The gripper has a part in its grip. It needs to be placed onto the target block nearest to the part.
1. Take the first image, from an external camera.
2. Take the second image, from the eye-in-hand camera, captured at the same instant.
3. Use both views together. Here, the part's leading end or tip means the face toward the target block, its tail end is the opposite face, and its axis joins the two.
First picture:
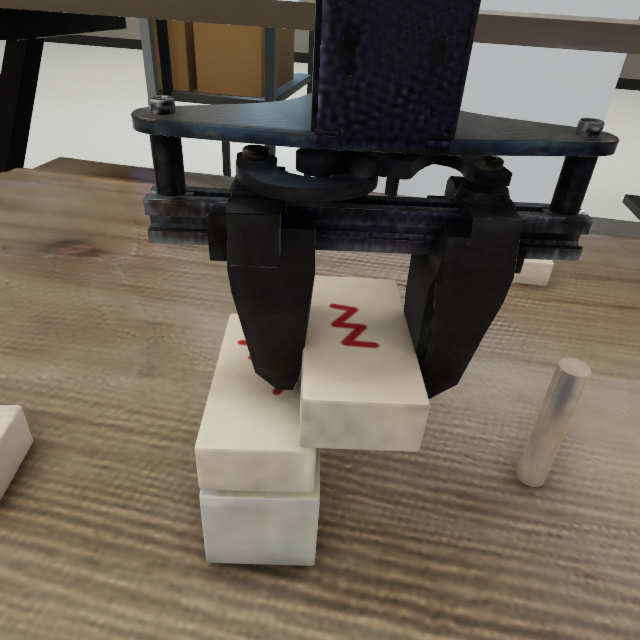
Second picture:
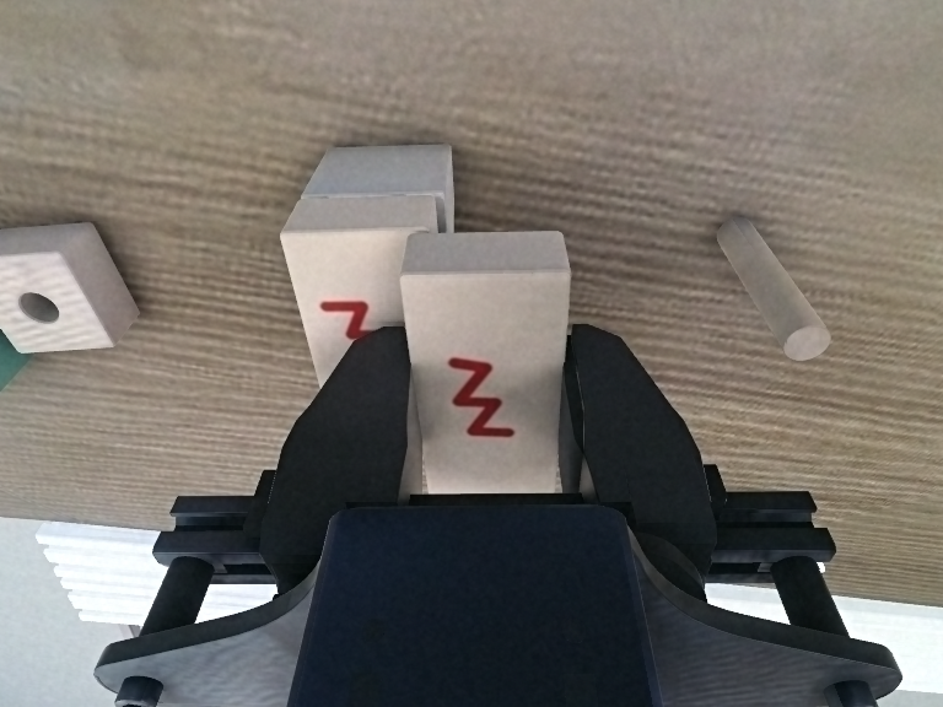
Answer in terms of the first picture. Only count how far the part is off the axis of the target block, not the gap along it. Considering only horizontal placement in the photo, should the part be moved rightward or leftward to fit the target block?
It should be moved leftward.

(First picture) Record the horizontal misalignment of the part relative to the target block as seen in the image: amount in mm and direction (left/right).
24.4 mm right

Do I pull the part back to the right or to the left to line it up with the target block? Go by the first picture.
left
